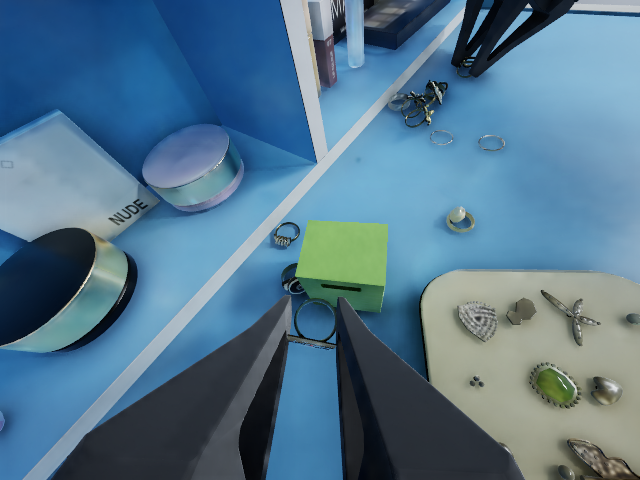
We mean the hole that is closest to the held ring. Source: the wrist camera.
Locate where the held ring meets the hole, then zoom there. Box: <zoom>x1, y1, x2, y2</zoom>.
<zoom>240, 230, 380, 370</zoom>
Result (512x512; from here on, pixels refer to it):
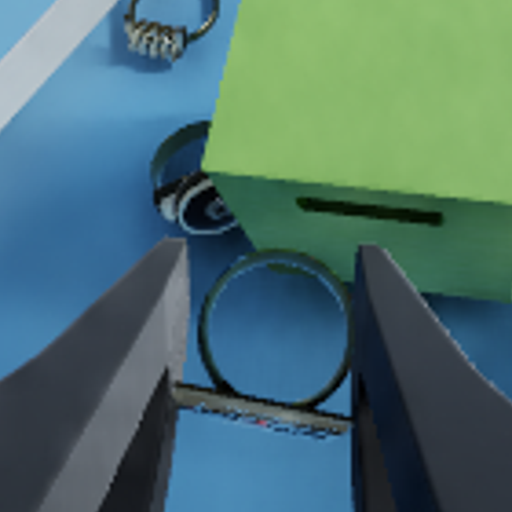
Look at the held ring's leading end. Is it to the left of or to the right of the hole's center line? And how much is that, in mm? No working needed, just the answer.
left, 9 mm
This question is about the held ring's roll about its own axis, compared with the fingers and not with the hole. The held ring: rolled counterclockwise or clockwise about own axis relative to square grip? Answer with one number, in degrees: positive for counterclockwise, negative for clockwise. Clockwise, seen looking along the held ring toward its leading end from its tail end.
-3.4
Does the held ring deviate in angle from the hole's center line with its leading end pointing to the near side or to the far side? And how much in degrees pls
far side, 0.1°
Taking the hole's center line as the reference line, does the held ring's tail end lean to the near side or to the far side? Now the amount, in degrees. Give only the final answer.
near side, 0.1°
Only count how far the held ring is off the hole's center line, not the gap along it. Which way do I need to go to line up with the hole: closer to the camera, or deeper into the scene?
Deeper into the scene.
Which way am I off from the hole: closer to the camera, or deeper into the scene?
Closer to the camera.
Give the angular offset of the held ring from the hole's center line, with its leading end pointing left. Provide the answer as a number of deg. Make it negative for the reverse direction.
-0.5
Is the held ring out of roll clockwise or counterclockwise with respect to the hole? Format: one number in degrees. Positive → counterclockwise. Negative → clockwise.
-13.6
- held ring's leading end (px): (292, 251)
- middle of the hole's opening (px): (369, 211)
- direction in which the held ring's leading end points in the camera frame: [0.18, -0.86, 0.48]
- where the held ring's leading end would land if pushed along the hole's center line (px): (304, 184)
